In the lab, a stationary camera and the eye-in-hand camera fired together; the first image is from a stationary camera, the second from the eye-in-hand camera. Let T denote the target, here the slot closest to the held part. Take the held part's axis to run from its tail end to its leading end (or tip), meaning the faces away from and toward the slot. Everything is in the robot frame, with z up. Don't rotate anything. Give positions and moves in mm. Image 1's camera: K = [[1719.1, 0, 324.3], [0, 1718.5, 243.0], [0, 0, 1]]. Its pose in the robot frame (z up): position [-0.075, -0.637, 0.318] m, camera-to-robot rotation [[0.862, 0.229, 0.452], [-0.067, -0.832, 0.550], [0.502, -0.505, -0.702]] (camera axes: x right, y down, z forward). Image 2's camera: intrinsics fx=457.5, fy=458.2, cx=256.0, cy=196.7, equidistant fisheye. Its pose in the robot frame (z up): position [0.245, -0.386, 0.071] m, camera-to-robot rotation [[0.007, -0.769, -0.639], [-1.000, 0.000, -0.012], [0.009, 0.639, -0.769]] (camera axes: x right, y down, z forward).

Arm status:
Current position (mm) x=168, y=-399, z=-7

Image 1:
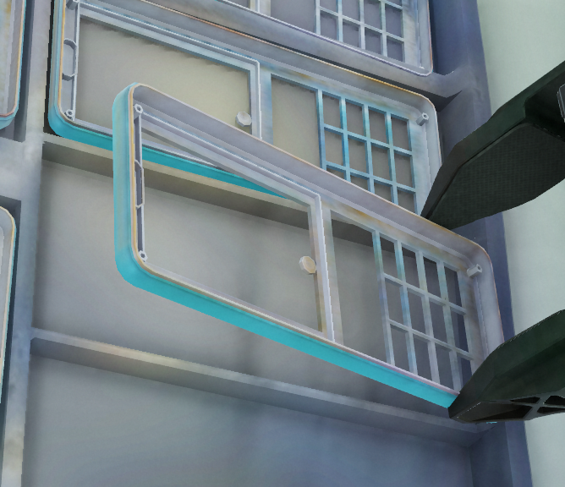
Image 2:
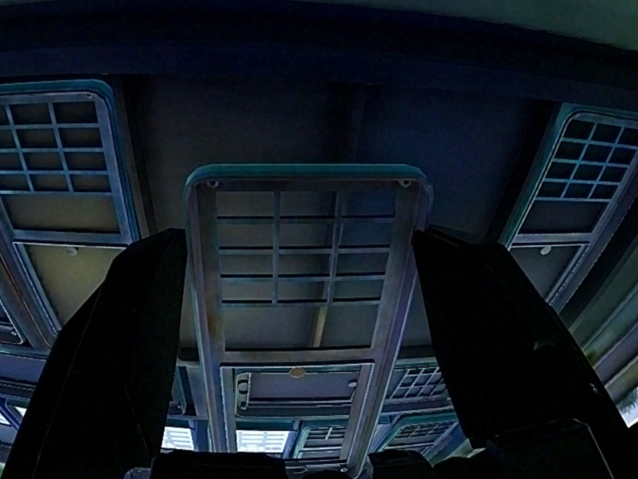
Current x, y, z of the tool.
x=168, y=-399, z=-7
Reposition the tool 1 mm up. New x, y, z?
x=168, y=-399, z=-6
